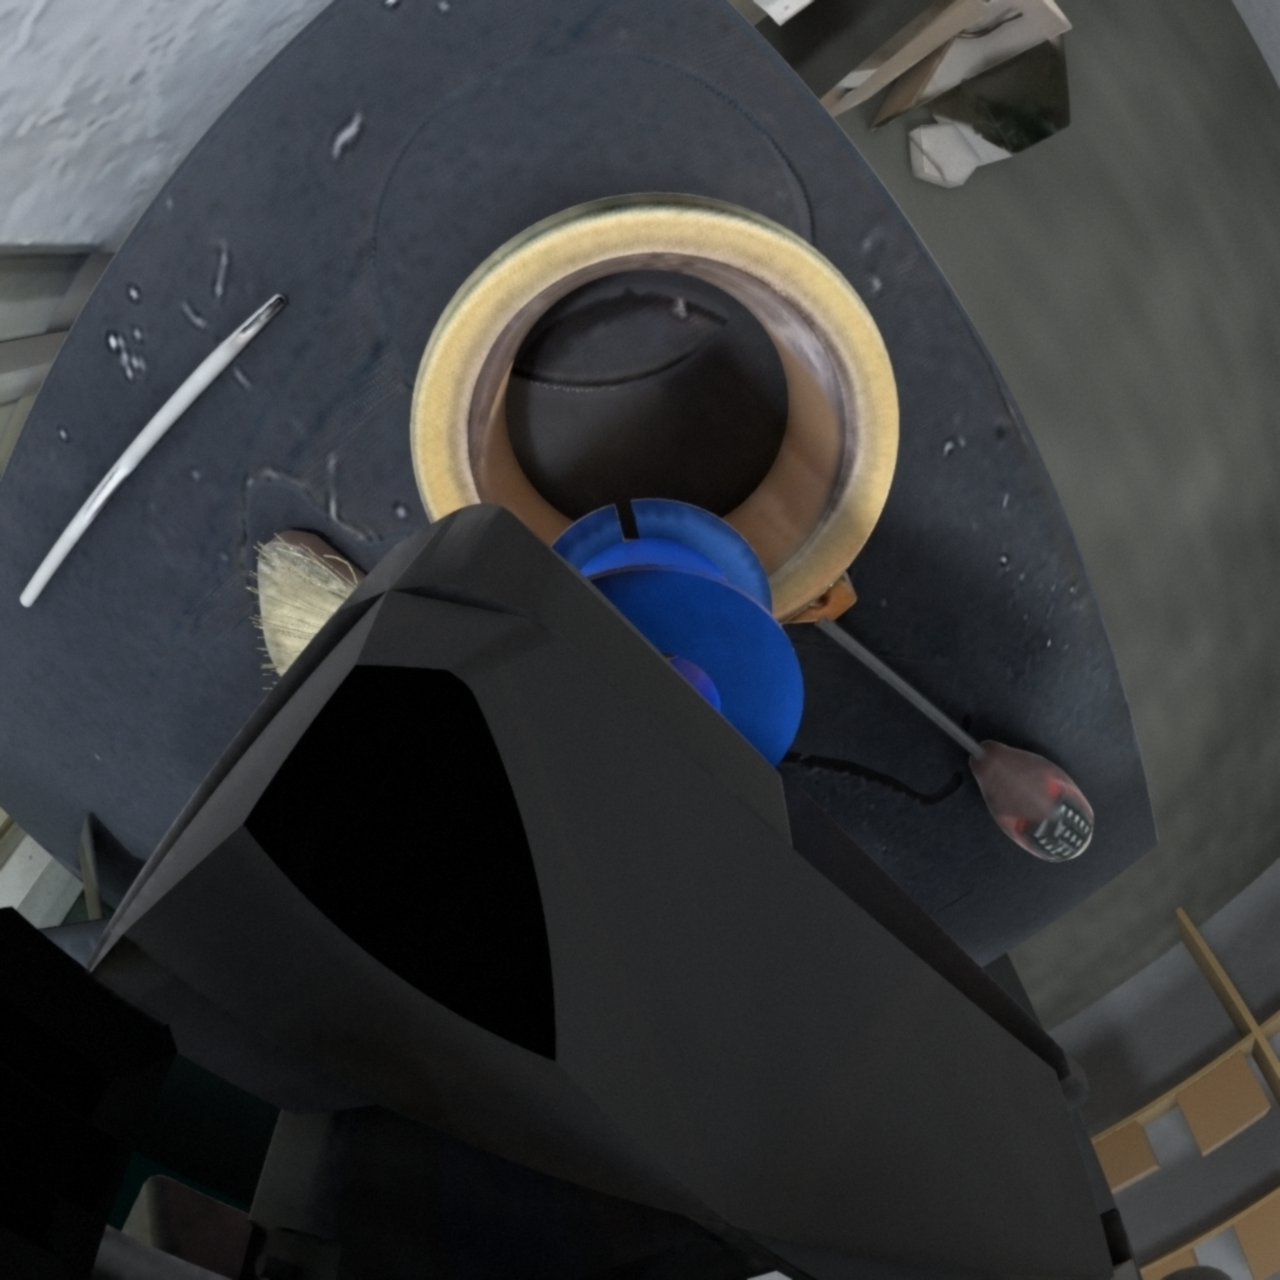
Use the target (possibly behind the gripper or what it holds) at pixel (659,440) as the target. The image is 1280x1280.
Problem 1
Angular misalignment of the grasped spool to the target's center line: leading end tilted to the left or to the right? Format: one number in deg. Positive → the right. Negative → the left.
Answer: 3
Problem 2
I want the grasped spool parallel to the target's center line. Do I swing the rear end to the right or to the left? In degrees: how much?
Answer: 3° right
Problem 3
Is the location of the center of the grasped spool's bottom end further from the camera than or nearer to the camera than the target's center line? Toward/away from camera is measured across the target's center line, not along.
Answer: Further
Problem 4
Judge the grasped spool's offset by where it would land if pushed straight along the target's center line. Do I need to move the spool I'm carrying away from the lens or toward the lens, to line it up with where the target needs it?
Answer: I need to move it toward the lens.
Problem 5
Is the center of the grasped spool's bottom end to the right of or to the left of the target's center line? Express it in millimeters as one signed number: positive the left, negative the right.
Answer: 8.3
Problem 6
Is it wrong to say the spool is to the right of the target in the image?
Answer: Yes
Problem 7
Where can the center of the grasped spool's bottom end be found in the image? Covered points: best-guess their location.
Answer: [650, 614]
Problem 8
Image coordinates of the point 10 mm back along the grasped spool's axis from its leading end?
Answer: [650, 638]
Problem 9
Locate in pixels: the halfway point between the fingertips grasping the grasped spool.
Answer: [652, 694]
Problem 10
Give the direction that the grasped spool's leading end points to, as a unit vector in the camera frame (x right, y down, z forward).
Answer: [0.01, -0.50, 0.87]
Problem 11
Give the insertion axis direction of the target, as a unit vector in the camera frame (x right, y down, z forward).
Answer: [-0.04, -0.47, 0.88]
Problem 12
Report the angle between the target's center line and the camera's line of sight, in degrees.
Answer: 11
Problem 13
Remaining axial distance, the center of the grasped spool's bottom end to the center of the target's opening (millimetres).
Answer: Unclear when looking along the axis: roughly 3 to 18 mm. A look from the side would settle it.
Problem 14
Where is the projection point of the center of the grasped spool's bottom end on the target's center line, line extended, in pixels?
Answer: [663, 452]
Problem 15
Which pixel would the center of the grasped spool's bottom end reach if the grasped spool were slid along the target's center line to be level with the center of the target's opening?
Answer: [647, 590]
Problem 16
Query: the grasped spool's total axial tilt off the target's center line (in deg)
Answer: 3
